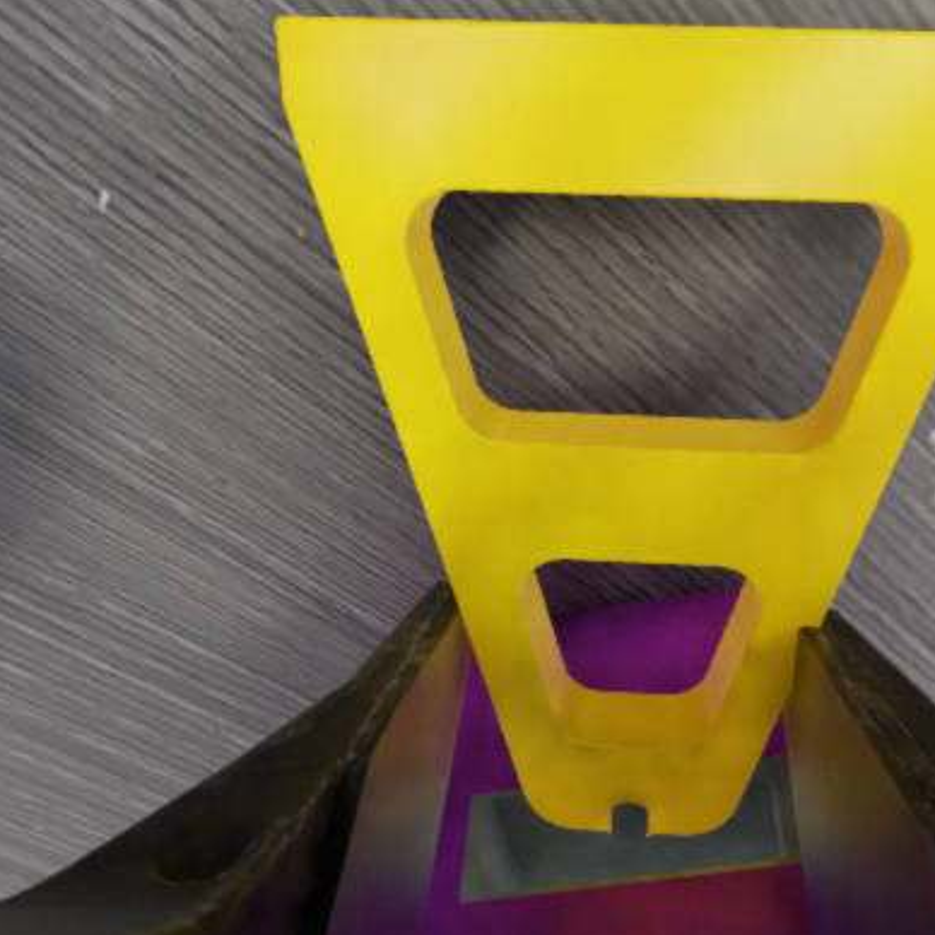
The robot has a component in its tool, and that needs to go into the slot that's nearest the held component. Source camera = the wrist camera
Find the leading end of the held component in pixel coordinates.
(629, 803)

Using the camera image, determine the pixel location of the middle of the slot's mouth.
(628, 826)

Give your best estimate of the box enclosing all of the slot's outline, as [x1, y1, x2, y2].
[477, 761, 787, 894]

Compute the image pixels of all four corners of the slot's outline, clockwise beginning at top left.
(487, 797), (768, 761), (787, 857), (477, 894)

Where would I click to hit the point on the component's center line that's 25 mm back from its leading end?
(635, 686)

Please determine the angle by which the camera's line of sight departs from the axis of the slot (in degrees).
33

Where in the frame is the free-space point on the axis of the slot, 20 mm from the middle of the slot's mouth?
(608, 759)

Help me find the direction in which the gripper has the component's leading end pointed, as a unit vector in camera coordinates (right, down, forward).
[-0.03, 0.93, 0.36]

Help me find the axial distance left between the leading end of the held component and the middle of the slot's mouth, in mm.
7.1

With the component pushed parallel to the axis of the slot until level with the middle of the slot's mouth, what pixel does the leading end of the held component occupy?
(636, 826)

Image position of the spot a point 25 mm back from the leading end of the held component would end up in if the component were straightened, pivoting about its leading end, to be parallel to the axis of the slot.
(604, 713)

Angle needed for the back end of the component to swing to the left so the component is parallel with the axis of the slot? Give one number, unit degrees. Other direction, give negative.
14

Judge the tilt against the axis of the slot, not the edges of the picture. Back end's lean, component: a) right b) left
a

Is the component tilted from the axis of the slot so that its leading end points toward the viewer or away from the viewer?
toward

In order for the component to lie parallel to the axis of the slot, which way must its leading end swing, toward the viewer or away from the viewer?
away

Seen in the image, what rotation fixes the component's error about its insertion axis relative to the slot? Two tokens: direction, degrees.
anticlockwise 3

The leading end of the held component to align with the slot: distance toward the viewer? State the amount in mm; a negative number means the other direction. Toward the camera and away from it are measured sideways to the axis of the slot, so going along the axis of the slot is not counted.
-0.6

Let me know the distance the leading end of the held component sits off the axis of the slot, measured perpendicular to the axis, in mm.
1.5
